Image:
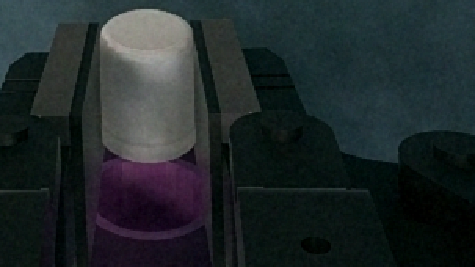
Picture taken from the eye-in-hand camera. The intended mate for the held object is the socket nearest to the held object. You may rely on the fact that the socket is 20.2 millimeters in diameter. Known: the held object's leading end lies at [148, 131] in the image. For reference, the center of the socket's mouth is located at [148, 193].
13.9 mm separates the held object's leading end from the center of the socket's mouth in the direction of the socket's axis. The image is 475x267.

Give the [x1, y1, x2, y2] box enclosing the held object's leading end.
[99, 101, 198, 163]
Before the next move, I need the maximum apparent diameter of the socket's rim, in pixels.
118 px
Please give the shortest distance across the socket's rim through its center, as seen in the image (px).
72 px
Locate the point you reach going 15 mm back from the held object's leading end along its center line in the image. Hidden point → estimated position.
[147, 50]
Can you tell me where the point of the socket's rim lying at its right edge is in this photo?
[208, 194]
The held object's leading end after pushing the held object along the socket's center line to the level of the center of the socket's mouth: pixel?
[149, 206]
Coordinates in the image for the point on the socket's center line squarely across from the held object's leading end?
[148, 119]
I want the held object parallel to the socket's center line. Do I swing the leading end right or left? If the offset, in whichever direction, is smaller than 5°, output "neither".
neither
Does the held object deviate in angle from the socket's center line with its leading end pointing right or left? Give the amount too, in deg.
right, 0.5°
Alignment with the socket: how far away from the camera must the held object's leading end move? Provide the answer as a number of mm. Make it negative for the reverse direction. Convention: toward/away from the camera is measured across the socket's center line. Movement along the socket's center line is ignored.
4
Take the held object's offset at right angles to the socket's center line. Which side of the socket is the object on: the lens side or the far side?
the lens side
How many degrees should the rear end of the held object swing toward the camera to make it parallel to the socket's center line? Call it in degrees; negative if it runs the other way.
-5.5
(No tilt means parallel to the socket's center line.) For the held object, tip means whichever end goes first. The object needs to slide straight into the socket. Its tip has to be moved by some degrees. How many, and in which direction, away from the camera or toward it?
5.5 degrees, toward the camera.
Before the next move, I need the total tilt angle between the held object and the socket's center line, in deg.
5.5°
